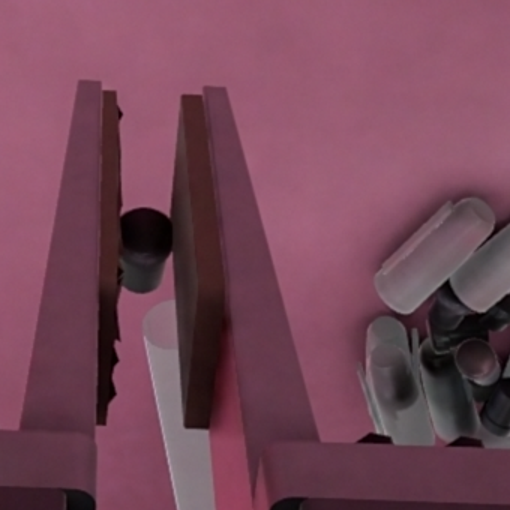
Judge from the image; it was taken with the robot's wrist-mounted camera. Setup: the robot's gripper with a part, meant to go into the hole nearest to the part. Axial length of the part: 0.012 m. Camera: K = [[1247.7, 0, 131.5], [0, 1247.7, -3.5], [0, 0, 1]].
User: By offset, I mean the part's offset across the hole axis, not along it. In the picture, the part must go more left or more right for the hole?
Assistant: More right
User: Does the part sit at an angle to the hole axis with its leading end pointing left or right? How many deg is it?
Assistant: 8.4° left
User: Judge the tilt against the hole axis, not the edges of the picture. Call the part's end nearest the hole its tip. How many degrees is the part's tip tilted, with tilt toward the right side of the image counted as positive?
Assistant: -8.4°
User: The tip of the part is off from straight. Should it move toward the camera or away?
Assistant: toward
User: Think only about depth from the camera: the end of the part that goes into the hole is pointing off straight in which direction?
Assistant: Away from the camera
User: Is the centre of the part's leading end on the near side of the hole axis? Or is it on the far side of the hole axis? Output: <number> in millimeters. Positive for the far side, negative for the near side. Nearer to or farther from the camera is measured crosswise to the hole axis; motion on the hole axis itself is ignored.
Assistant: 1
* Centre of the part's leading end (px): (140, 272)
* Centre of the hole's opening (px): (173, 324)
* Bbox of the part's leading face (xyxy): [116, 251, 164, 294]
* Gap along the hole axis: 12 mm
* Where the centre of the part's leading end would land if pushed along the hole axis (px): (150, 324)
